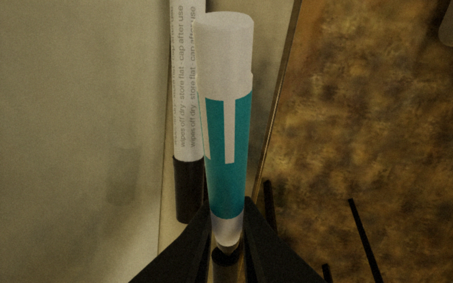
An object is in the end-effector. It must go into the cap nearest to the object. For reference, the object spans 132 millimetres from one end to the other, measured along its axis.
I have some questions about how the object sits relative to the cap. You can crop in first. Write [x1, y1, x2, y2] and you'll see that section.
[180, 183, 280, 283]
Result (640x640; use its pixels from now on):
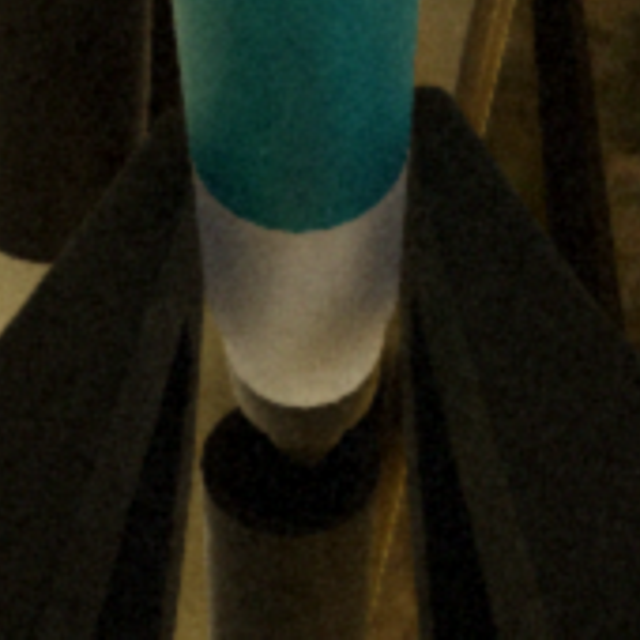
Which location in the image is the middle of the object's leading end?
(306, 454)
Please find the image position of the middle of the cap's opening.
(290, 460)
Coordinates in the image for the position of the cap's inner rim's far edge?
(291, 405)
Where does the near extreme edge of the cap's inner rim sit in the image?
(289, 522)
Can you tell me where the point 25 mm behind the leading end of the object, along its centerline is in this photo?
(303, 335)
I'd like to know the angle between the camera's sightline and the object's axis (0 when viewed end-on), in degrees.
21.4
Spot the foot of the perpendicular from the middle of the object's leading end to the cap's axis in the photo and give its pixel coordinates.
(290, 450)
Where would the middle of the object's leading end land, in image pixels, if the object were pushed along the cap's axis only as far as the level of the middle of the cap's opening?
(306, 465)
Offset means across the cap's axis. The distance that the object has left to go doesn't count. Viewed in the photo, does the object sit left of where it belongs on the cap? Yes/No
No
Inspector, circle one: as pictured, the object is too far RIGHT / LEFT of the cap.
Right
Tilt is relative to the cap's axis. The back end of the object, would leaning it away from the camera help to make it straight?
Yes
